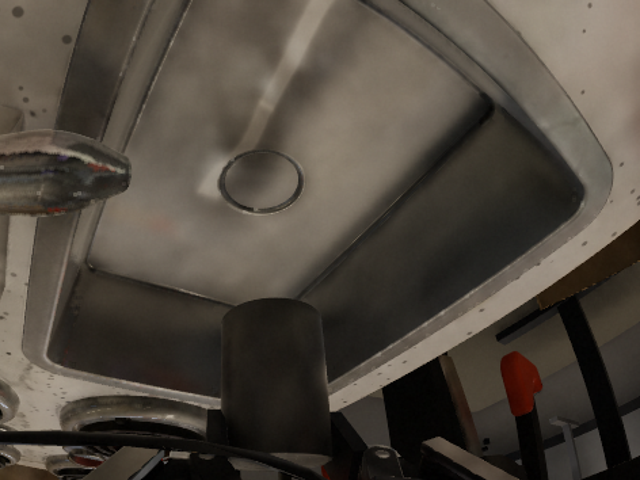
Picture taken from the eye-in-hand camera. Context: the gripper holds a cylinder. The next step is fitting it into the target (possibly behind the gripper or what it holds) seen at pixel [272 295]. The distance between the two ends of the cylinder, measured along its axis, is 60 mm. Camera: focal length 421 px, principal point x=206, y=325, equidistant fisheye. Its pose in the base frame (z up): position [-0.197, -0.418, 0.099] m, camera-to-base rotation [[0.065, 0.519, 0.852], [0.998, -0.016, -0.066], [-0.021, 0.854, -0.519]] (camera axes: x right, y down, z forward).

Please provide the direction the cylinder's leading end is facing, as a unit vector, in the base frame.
[-0.06, 0.01, -1.00]
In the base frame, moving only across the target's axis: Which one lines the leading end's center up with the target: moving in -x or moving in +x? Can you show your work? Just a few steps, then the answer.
Move right ≈ 1.2 mm, along [-0.11, 0.99, 0.00]
Move away from the camera ≈ -18.9 mm, along [0.99, 0.11, 0.00]
x: 1.2 × -0.11 + -18.9 × 0.99 = -18.8 mm
So: -x
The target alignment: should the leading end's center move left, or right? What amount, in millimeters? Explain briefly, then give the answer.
Leading end at x=271, y=323, target at x=272, y=295
Gap along the axis ≈ 1.7 mm
Pushed straight in, it lands at x=271, y=320
Its miss has a component of 3.0 px left
Scale that way ≈ 2.4 px/mm
Offset = 3.0 / 2.4 = 1.2 mm
So: 1.2 mm right
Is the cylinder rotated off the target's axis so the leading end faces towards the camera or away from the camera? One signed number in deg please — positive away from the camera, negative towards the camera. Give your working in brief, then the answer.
If it were straight, the cylinder would be seen about 59° from end-on
It's seen about 62° from end-on
Its rear end leans 62 - 59 = 3° away from the camera, so its leading end points towards the camera
So: -3
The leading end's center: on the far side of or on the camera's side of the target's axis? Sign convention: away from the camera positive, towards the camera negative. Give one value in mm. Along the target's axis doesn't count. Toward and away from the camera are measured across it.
18.9
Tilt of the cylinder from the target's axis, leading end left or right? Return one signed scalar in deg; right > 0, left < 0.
1
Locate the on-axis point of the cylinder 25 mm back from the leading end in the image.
x=273, y=377
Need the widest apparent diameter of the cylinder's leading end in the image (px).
100
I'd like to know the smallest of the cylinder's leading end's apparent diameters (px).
47
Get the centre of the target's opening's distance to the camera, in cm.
16.8 cm
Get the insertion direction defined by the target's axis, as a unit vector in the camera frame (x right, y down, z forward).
[0.02, -0.85, 0.52]
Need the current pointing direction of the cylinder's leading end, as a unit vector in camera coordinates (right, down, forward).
[0.03, -0.88, 0.47]
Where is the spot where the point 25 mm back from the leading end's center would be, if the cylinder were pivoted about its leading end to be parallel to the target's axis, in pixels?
x=274, y=376
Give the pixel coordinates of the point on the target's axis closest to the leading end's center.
x=272, y=298
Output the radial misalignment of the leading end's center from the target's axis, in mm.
18.9
